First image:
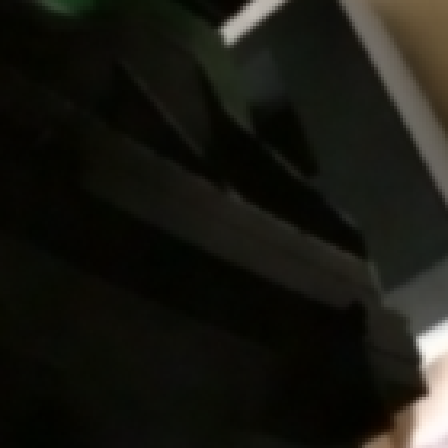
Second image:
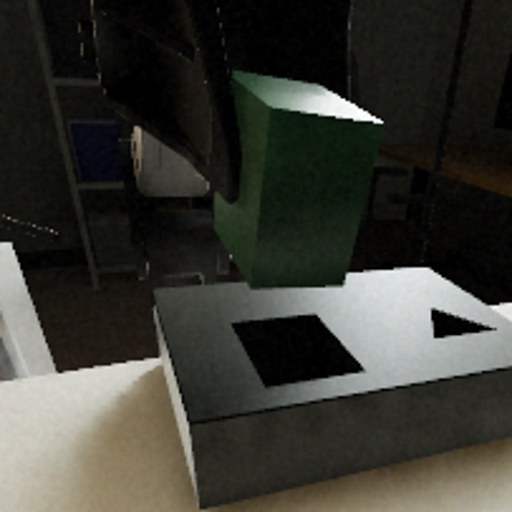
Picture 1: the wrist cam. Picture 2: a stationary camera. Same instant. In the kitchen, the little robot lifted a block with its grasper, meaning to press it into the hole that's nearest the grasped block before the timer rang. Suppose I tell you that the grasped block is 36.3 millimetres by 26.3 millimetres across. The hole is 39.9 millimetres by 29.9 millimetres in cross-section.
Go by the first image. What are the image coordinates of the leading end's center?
[196, 124]

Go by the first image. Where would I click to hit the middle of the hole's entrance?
[243, 140]

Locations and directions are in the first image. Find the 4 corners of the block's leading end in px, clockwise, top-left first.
[145, 106], [223, 34], [259, 146], [165, 222]

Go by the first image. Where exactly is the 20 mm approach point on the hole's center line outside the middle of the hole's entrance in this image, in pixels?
[190, 111]

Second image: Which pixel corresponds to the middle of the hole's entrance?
[293, 345]

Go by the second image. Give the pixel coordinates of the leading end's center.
[275, 255]

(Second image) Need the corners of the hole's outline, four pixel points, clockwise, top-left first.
[230, 322], [315, 313], [366, 371], [265, 387]

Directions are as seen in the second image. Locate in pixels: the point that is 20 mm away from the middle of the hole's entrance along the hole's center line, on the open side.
[296, 281]

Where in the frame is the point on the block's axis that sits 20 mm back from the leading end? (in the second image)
[286, 181]

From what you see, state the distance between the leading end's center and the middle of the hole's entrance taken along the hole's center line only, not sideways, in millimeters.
24.6

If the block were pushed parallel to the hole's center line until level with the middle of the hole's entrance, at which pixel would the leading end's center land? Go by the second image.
[275, 334]

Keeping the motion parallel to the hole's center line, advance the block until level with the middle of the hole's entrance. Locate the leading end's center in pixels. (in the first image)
[263, 160]

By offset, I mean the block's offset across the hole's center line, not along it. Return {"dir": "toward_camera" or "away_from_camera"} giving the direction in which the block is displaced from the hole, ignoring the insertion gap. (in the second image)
{"dir": "away_from_camera"}

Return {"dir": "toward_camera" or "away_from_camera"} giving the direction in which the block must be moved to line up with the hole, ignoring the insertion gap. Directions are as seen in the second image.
{"dir": "toward_camera"}

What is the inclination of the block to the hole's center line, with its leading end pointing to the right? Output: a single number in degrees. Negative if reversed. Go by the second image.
-7

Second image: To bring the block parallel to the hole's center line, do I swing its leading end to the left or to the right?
Right

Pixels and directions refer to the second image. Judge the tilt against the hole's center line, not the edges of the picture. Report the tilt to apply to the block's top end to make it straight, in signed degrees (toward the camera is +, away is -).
-6°

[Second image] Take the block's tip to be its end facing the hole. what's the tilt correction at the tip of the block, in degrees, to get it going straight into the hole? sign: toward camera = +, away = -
+6°

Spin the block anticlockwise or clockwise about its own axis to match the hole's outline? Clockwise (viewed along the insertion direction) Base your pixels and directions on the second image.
Clockwise
